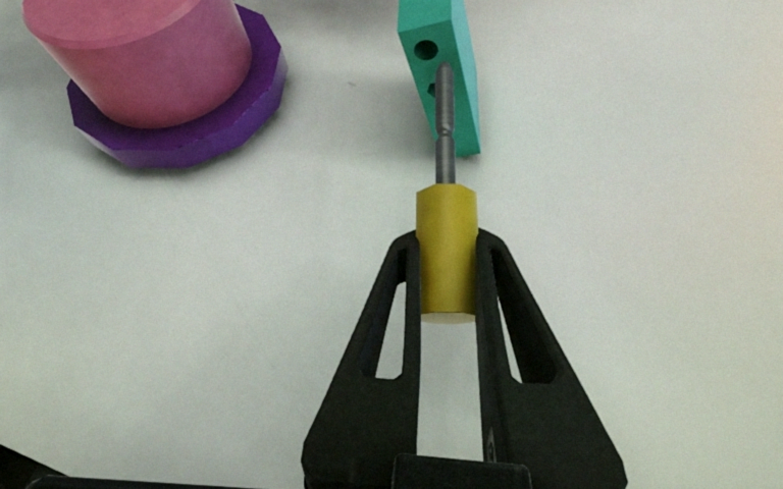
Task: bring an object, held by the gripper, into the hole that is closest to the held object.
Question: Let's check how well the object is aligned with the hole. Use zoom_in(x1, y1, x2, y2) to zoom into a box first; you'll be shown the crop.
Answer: zoom_in(360, 0, 530, 170)
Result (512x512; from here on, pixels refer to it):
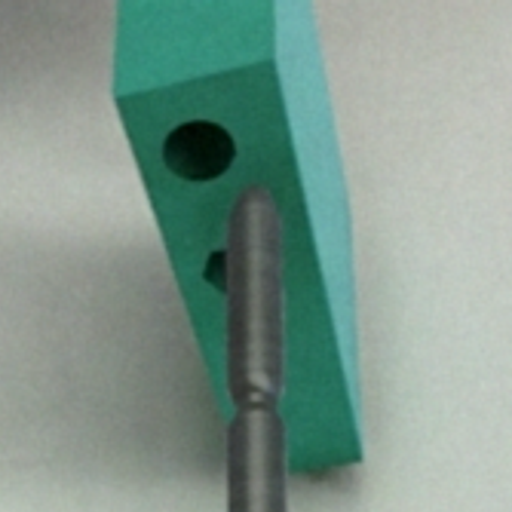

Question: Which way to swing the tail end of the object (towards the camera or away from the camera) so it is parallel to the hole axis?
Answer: Towards

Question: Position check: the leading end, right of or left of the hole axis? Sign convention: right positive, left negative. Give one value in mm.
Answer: +6.0

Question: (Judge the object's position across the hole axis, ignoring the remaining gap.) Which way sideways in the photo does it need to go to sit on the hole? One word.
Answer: left

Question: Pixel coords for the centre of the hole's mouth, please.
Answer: [198, 151]

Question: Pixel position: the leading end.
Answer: [253, 194]

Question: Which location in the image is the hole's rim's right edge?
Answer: [235, 150]

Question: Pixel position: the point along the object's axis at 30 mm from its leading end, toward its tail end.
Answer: [256, 434]

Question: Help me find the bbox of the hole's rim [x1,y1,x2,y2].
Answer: [162, 120, 235, 181]

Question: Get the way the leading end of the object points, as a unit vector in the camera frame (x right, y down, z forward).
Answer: [0.03, -0.94, 0.33]

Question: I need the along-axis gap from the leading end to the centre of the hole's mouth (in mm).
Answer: 7.2 mm

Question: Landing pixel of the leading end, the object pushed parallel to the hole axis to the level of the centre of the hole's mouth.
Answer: [253, 148]

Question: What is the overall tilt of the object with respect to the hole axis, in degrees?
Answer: 7°
